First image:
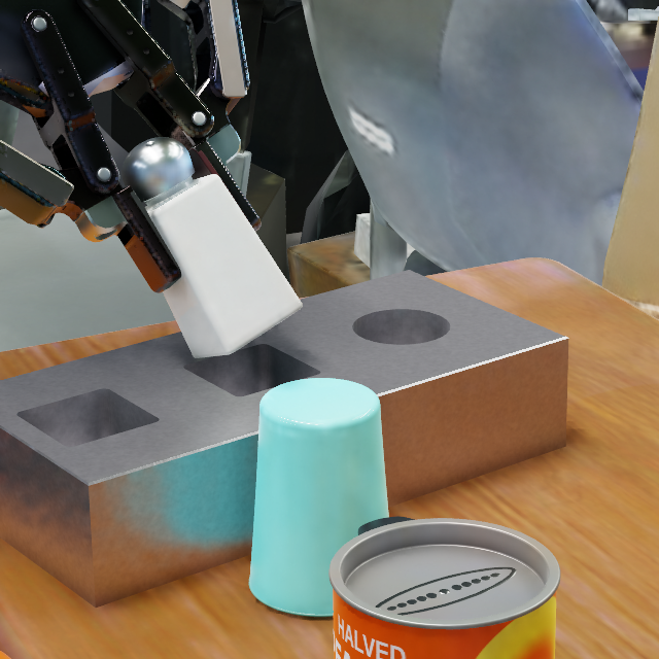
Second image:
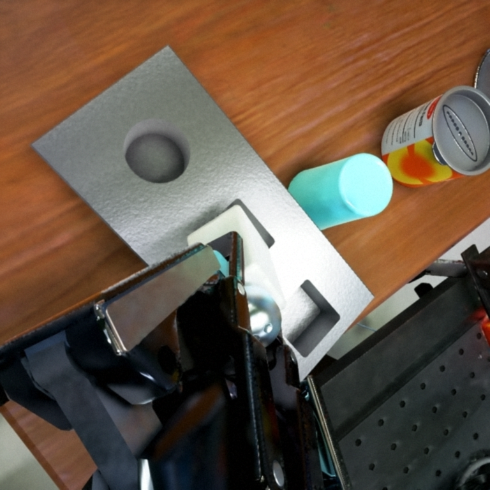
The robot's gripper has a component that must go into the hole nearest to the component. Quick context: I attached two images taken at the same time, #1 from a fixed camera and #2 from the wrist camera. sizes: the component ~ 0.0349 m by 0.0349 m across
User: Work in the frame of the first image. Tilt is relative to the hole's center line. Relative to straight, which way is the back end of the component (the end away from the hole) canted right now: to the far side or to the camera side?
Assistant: Far side

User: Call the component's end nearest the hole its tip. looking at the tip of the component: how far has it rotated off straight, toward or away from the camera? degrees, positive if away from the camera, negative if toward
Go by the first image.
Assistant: -11°

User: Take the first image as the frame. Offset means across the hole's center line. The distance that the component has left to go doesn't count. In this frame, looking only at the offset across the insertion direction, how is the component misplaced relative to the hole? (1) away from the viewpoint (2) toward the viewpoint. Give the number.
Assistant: 1

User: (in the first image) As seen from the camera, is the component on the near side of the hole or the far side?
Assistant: far

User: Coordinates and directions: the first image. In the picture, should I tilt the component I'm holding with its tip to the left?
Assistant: Yes

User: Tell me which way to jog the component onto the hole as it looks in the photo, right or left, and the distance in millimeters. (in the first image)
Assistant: Right, 0.7 millimeters
